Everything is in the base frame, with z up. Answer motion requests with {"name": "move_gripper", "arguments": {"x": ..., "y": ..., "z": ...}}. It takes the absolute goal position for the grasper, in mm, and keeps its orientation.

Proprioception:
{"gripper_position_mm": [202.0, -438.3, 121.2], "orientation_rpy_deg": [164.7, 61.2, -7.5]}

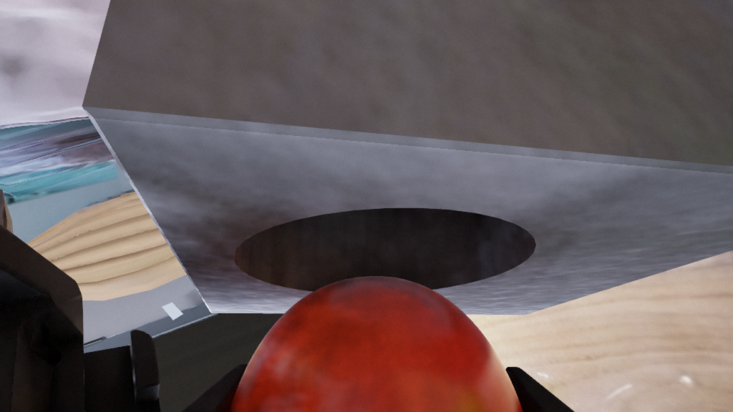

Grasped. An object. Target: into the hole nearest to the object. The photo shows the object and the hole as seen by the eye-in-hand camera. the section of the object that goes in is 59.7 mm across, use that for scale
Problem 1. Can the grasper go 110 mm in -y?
{"name": "move_gripper", "arguments": {"x": 202.0, "y": -548.3, "z": 121.2}}
